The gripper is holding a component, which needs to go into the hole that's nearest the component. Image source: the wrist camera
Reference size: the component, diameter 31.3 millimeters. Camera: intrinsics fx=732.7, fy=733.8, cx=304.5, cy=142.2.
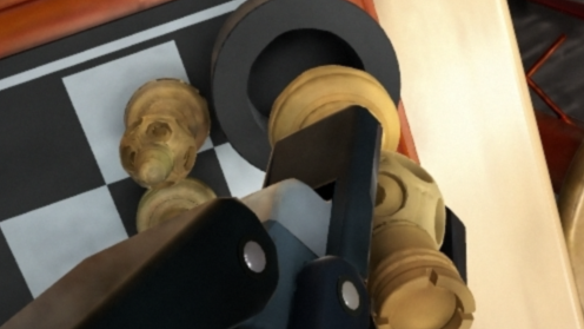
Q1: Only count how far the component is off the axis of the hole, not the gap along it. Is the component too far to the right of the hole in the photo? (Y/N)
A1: Y
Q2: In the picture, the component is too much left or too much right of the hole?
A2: Too much right
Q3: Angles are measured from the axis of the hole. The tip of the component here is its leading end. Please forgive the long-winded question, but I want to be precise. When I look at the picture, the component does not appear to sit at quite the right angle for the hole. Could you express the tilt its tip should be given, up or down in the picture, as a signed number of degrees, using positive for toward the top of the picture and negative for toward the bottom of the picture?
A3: -10°
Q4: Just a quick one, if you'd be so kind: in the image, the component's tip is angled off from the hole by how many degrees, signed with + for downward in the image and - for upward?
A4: -10°
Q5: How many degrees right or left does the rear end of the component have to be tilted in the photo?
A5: 3° left.
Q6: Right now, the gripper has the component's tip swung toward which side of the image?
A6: Left
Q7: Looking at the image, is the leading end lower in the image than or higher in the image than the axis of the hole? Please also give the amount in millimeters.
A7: lower, 2.4 mm
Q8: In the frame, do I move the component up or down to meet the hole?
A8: up
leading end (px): [330, 123]
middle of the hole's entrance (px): [307, 89]
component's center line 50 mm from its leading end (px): [383, 229]
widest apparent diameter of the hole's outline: 122 px
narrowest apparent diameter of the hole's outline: 118 px
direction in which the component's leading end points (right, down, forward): [-0.17, -0.41, 0.90]
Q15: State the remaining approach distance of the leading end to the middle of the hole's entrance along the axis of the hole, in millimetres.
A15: Unclear when looking along the axis: about 20 to 42 mm. A look from the side would settle it.
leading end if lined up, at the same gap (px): [326, 114]
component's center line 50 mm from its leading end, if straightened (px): [374, 184]
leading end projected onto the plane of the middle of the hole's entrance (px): [311, 97]
